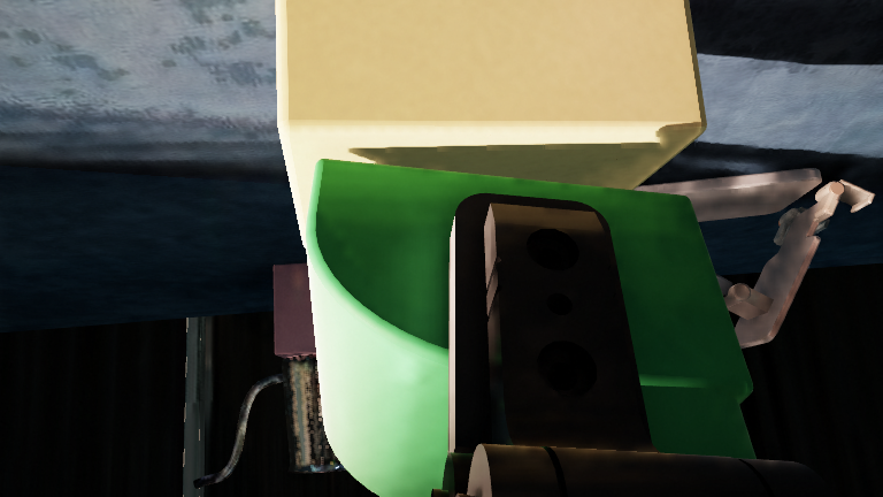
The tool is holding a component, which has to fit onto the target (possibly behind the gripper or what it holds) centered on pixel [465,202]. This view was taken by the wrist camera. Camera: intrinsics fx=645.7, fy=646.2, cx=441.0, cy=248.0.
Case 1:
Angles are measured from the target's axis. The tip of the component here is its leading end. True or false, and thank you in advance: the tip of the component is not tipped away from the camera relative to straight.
False
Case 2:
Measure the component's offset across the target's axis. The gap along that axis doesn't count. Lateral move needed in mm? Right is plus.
-1.6 mm
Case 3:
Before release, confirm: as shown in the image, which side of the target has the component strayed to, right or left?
Right
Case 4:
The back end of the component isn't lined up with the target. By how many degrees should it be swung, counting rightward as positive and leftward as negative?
+2°
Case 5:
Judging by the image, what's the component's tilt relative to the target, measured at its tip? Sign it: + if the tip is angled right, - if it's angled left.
2°
